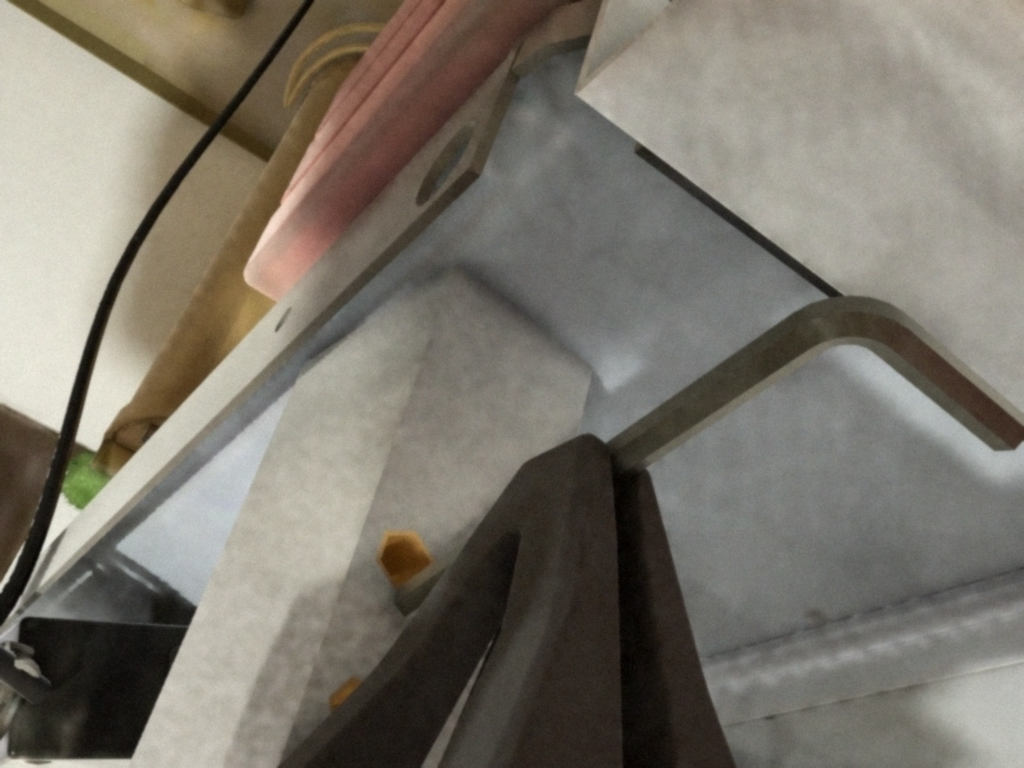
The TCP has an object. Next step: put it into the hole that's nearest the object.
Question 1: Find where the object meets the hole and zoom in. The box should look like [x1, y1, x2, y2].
[350, 470, 560, 680]
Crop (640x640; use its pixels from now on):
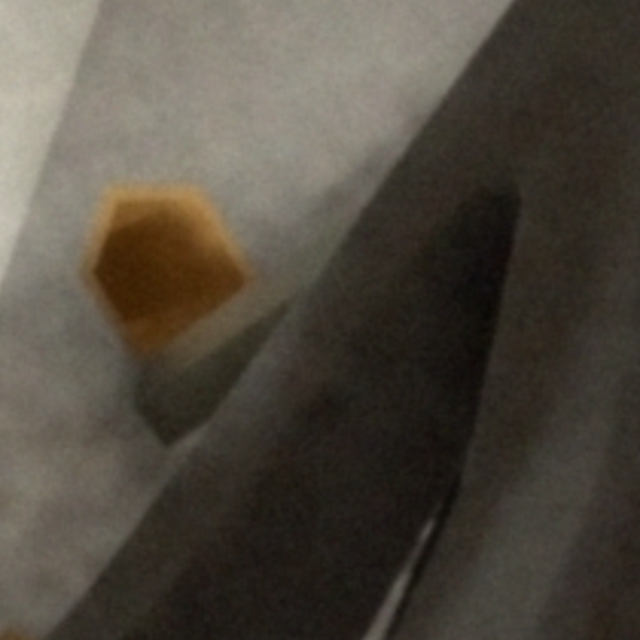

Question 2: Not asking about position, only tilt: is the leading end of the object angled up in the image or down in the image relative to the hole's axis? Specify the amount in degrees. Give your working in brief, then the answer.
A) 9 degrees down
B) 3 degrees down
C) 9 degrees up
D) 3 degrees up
Leading end at (175, 403)
10 mm back along its center line: (299, 322)
If it were straight, that would be at (298, 359)
The difference has a component of 33.9 px up in the image
At about 21.42 px/mm, that's 33.9 / 21.42 = 1.6 mm
Its rear end leans asin(1.6 / 10) = 9° that way, so its leading end points down in the image
Answer: A

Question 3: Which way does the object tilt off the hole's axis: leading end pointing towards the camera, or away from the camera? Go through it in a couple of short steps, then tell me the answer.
Leading end at (175, 403)
10 mm back along its center line: (299, 322)
If it were straight, that would be at (298, 359)
The difference has a component of 16.8 px away from the camera
At about 16.48 px/mm, that's 16.8 / 16.48 = 1.0 mm
Its rear end leans asin(1.0 / 10) = 6° that way, so its leading end points towards the camera
Answer: towards

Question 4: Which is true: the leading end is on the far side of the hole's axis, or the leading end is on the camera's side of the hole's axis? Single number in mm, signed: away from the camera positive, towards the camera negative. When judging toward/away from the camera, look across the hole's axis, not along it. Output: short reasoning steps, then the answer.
Leading end at (175, 403), hole at (170, 276)
Gap along the axis ≈ 1.1 mm
Pushed straight in, it lands at (162, 408)
Its miss has a component of 51.6 px towards the camera
Scale that way ≈ 16.16 px/mm
Offset = 51.6 / 16.16 = 3.2 mm
Answer: -3.2

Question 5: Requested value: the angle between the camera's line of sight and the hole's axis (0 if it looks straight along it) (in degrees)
38 degrees

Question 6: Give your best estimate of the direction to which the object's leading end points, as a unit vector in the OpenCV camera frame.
[-0.64, 0.50, 0.58]

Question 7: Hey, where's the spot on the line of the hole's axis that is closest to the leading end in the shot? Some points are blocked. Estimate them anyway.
(183, 271)

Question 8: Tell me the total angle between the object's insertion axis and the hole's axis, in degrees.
11 degrees
